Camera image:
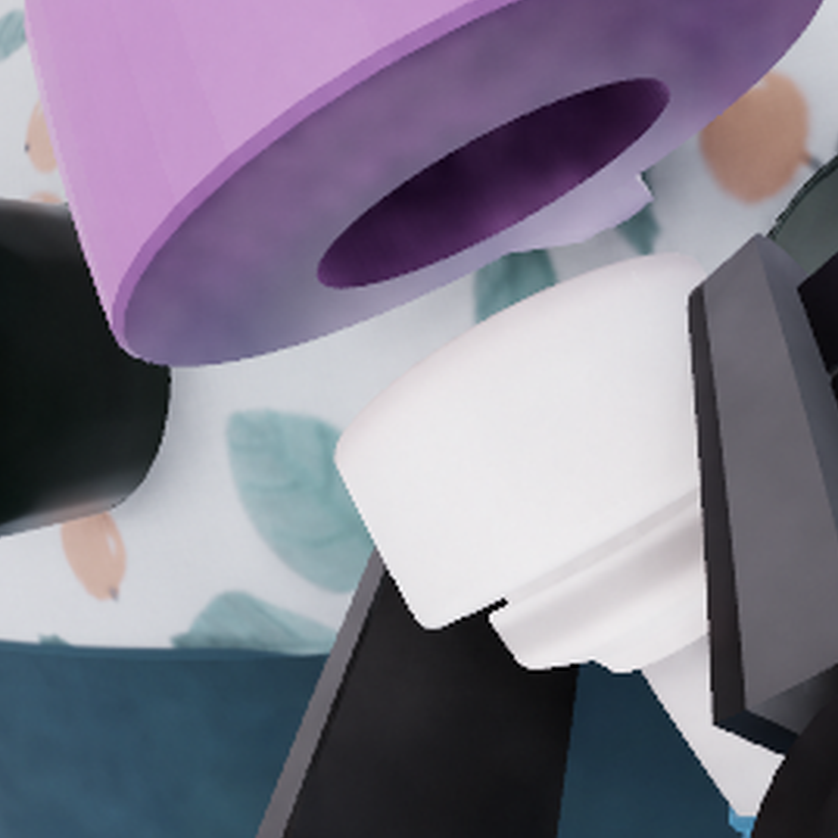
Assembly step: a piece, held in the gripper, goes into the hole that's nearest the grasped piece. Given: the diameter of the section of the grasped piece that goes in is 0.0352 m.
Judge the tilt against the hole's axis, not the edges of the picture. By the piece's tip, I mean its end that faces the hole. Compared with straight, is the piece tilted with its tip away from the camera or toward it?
It's tilted with its tip away from the camera.

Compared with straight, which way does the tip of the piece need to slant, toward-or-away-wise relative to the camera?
Toward the camera

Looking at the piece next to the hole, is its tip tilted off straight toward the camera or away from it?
Its tip is tilted off away from the camera.

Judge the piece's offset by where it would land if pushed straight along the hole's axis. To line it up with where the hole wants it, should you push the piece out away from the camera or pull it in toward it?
Push out

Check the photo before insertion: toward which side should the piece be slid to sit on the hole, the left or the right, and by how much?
The right, 5.9 mm

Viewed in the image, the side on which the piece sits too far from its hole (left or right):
Left
